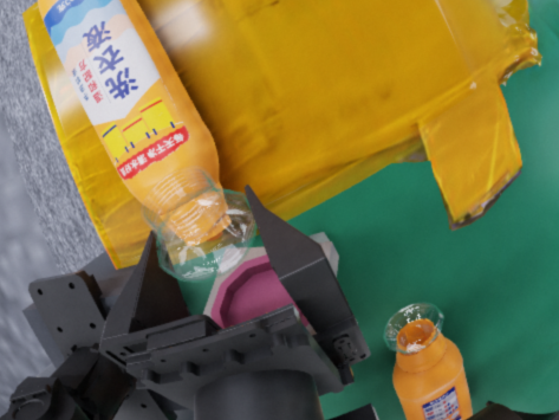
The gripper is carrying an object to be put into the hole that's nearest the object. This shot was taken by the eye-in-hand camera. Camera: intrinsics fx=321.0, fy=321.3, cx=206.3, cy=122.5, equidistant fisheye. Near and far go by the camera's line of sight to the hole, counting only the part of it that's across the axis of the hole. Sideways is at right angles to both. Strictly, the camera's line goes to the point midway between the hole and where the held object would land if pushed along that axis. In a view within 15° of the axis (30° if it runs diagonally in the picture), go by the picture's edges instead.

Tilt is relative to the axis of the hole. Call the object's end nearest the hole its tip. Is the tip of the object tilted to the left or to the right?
The tip is tilted to the left.

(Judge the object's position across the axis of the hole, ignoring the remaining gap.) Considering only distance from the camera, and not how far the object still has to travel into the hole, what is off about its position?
It is too far from the camera
